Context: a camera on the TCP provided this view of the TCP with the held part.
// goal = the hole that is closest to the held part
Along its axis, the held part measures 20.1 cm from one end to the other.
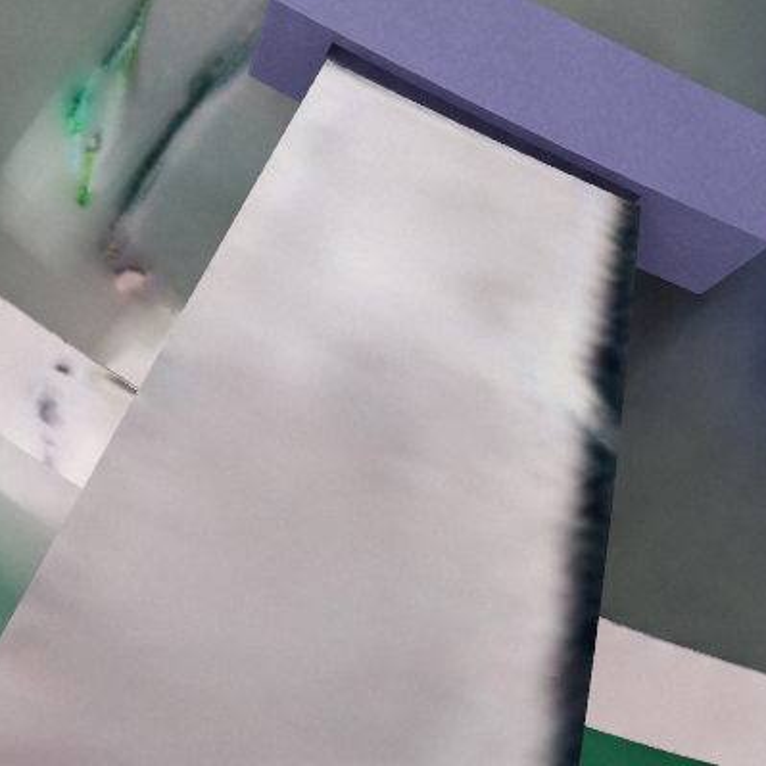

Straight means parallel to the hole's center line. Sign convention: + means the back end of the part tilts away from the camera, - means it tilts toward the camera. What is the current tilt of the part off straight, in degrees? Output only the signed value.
-19
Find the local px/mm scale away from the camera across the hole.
2.4
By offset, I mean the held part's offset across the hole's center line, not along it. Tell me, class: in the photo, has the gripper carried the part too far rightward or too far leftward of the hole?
It has carried it too far rightward.
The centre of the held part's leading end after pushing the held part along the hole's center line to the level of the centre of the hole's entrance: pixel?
x=487, y=129
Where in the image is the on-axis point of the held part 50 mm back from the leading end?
x=434, y=299
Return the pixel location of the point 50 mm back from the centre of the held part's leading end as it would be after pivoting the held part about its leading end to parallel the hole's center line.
x=400, y=334
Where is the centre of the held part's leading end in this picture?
x=481, y=143
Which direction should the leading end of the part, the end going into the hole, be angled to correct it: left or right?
right
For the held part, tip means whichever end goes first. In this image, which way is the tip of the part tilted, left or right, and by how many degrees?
Left, 4 degrees
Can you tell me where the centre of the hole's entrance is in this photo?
x=483, y=128
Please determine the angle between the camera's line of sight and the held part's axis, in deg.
38 degrees
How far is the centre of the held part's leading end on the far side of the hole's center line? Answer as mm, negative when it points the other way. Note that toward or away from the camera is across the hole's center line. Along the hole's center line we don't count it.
0.1
